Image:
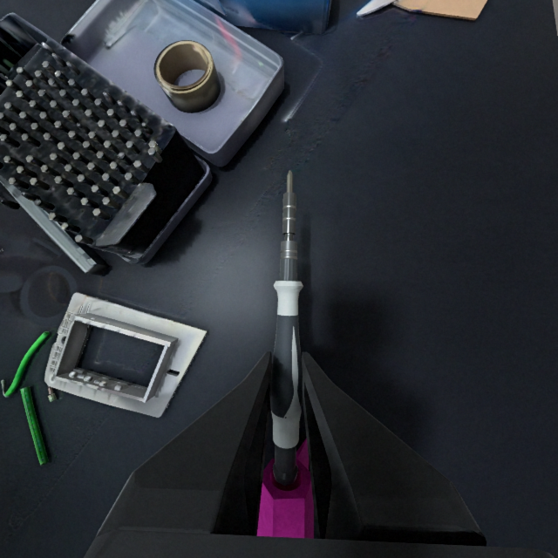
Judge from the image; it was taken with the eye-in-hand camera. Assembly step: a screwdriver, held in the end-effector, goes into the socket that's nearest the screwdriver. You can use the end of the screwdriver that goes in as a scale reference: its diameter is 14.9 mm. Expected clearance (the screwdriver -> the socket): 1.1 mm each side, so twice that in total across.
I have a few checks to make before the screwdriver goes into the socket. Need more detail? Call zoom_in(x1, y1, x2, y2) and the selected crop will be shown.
zoom_in(190, 350, 360, 520)
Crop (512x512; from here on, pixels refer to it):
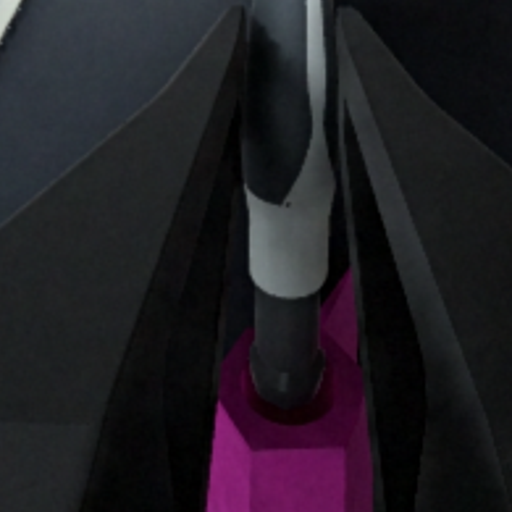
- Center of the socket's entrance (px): (289, 380)
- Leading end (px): (286, 375)
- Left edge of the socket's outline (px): (240, 377)
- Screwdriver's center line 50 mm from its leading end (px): (291, 85)

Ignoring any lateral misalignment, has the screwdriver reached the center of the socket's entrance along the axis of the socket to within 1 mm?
Yes
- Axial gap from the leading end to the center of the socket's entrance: 0.6 mm
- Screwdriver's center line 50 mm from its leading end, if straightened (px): (291, 77)
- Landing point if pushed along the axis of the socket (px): (286, 379)

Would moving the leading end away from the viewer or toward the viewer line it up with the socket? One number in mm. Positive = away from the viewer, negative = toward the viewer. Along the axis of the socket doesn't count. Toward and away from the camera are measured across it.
-0.2

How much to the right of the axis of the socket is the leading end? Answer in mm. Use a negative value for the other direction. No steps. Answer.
-0.6

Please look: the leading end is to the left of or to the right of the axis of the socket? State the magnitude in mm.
Left, 0.6 mm

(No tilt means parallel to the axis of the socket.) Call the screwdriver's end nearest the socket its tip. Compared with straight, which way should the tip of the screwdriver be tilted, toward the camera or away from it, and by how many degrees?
Toward the camera, 4°
